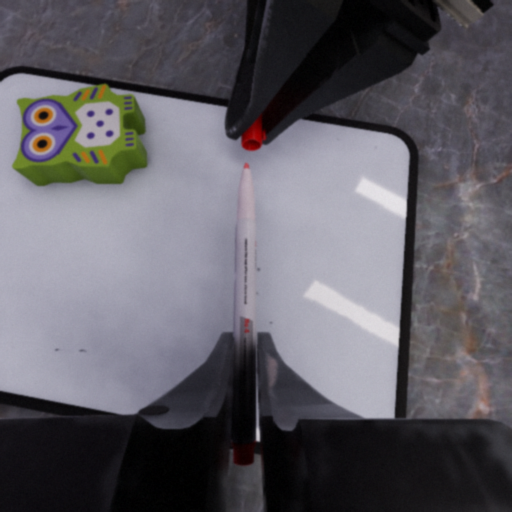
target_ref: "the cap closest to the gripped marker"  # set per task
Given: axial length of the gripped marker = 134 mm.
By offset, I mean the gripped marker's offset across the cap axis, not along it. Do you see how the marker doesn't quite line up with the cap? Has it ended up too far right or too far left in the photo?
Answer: It's ended up too far left.
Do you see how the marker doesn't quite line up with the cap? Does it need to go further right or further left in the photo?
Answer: It needs to go further right.
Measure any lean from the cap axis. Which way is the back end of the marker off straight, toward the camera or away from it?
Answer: Toward the camera, by 2°.
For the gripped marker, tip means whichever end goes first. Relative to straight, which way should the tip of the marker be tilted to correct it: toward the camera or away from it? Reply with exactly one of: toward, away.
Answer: toward
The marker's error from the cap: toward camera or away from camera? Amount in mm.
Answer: Away from camera, 3.6 mm.
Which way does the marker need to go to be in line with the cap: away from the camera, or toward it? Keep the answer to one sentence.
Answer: It needs to go toward the camera.
